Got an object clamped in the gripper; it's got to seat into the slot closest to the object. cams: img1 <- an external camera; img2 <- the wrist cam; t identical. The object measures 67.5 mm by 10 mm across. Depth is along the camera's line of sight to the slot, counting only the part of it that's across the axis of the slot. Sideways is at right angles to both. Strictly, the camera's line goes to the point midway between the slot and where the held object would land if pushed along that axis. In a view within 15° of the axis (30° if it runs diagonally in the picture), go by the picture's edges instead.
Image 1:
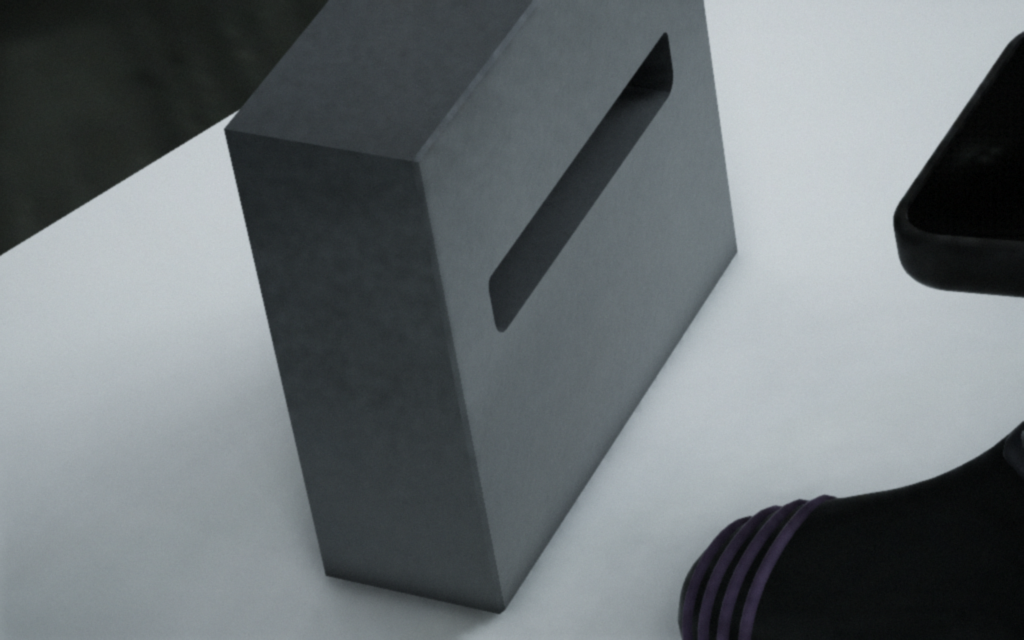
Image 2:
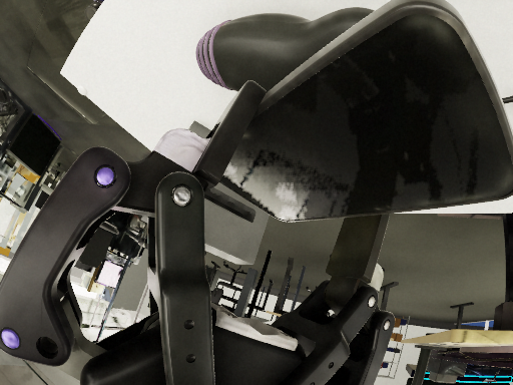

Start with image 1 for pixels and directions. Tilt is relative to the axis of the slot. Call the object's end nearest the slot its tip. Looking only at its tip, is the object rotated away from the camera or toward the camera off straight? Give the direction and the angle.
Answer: Away from the camera, 3°
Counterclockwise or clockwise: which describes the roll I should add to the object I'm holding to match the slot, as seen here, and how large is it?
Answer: Counterclockwise, 4°.
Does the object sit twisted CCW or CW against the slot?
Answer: It sits twisted 4° CW.
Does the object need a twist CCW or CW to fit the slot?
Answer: It needs a 4° twist CCW.
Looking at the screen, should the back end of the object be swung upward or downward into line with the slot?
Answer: downward
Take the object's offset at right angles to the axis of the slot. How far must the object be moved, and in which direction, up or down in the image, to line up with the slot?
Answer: 14.8 mm down
